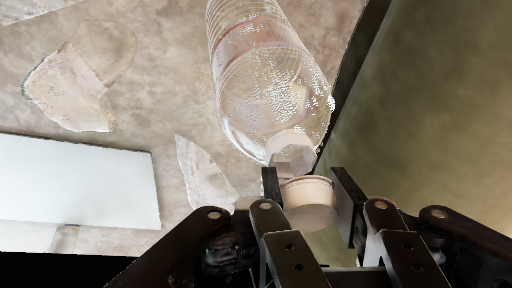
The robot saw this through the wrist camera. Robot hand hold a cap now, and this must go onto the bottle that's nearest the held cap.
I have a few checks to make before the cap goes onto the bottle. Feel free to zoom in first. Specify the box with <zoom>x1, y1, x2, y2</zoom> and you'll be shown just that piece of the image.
<zoom>230, 120, 340, 230</zoom>
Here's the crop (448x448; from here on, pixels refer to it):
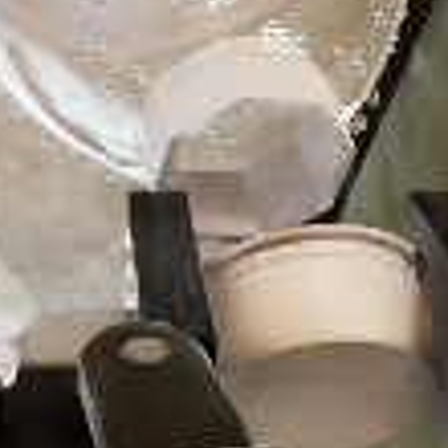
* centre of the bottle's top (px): (252,174)
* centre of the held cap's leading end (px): (299,299)
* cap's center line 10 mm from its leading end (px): (315,373)
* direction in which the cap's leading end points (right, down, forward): [-0.09, -0.74, 0.66]
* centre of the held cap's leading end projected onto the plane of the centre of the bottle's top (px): (276,230)
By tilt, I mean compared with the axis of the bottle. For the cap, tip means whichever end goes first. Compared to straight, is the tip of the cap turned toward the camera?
Yes
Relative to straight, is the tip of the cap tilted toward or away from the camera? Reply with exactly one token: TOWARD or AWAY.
TOWARD
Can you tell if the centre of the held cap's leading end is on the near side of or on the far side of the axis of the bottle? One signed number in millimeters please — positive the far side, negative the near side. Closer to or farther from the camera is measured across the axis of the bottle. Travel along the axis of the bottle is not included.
10.8
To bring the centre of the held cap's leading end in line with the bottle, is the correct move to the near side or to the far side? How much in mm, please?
10.8 mm to the near side
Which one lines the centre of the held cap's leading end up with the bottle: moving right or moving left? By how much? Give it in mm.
0.5 mm left
